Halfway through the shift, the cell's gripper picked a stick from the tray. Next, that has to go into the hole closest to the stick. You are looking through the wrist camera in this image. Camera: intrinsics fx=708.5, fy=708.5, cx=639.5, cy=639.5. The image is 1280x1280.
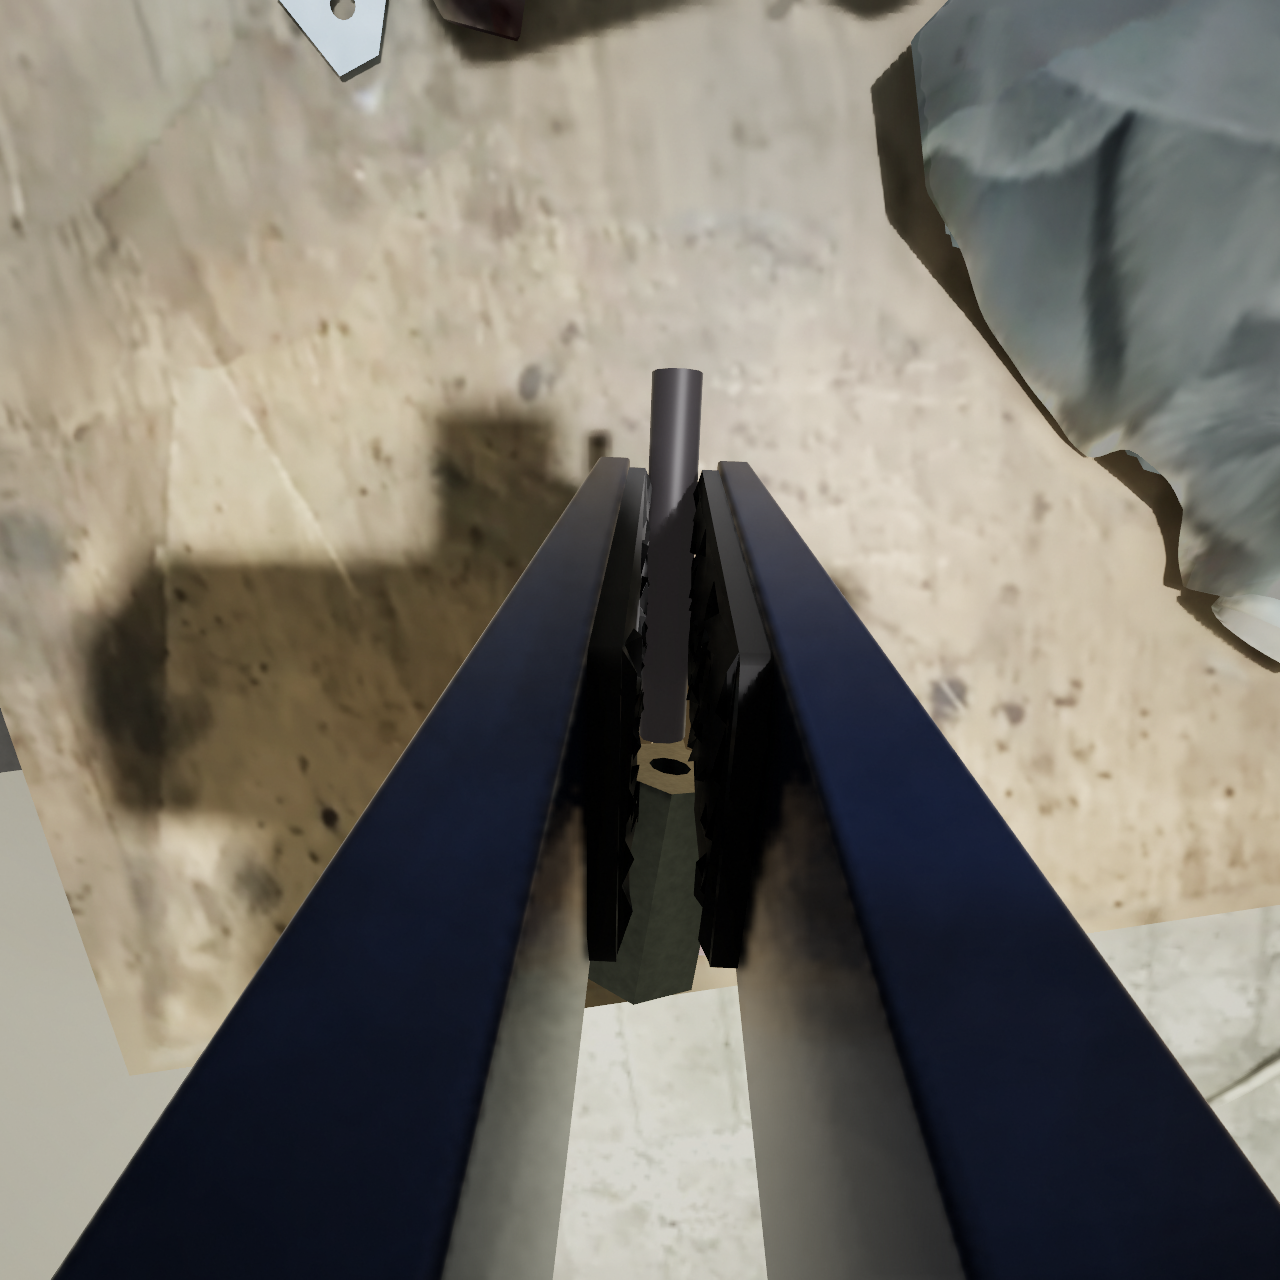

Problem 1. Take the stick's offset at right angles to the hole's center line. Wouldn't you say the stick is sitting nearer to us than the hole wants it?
Yes

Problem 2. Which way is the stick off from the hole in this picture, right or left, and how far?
Left, 1.9 mm

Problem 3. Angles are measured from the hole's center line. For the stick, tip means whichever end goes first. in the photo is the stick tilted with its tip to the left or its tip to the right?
right

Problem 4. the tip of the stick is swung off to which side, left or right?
right
